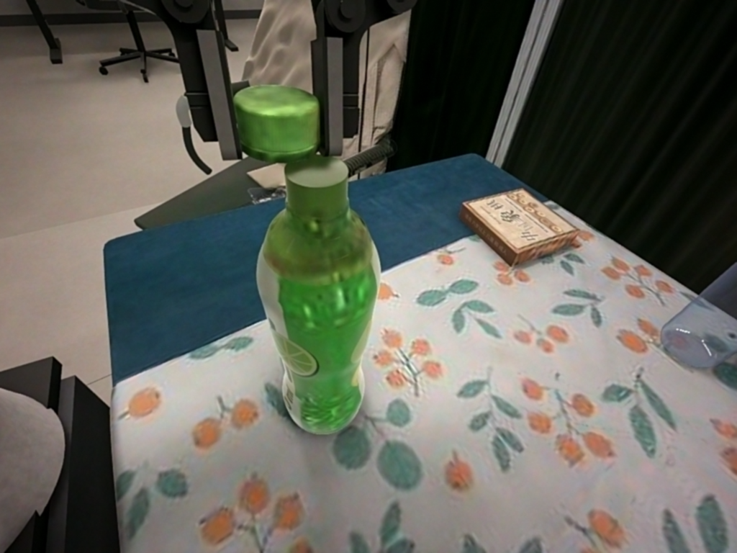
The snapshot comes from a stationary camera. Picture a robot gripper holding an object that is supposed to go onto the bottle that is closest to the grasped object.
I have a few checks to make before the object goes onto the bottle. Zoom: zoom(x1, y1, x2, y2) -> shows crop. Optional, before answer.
zoom(140, 50, 390, 300)
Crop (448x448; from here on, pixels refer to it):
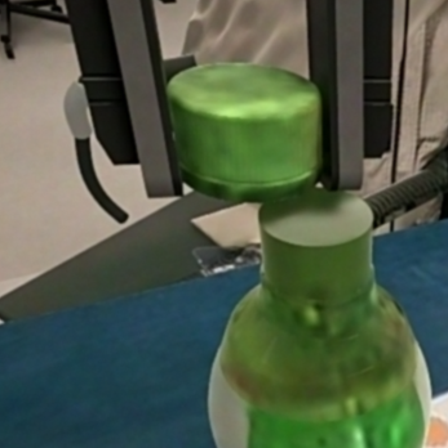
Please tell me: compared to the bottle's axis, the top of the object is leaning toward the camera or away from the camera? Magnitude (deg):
0 degrees
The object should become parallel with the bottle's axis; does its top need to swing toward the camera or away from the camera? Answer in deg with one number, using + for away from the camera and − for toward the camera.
0
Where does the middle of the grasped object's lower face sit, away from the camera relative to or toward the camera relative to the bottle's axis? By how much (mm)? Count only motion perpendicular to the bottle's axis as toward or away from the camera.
Away, 6 mm
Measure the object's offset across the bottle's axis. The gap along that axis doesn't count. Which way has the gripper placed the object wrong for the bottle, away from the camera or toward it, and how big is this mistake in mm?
Away from the camera, 6 mm.
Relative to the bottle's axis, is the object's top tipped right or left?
Right
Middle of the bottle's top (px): x=316, y=214
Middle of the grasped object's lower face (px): x=251, y=169
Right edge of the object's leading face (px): x=322, y=171
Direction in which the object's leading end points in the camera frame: [-0.11, 0.70, 0.71]
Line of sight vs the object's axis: 65 degrees
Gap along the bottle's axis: 8 mm
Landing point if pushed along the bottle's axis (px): x=254, y=201
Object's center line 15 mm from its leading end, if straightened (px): x=243, y=96
